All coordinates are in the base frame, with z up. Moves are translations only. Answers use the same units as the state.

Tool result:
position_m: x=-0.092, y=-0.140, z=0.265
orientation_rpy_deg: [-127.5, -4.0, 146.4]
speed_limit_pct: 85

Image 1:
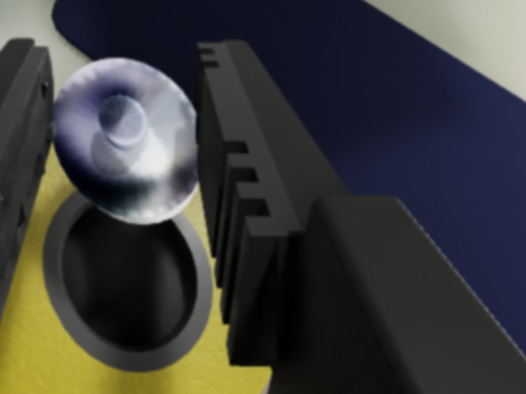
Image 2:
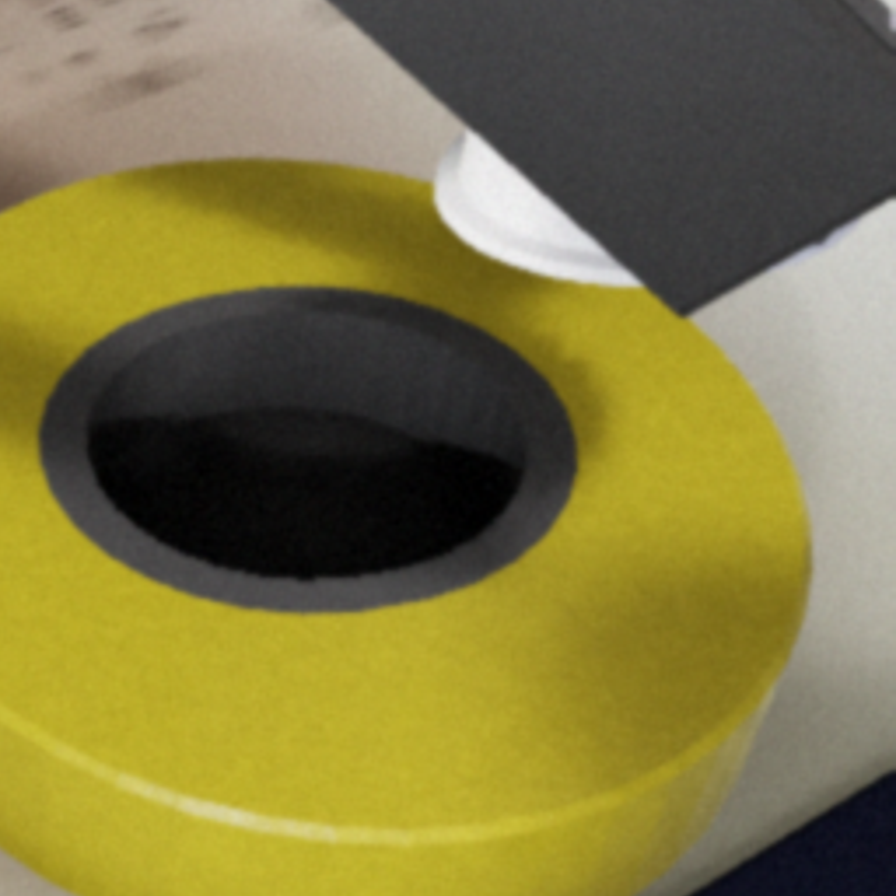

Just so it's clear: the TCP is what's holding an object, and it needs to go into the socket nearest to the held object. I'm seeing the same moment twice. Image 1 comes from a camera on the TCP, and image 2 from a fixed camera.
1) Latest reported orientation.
[-127.5, -4.0, 146.4]
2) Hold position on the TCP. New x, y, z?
x=-0.092, y=-0.140, z=0.265
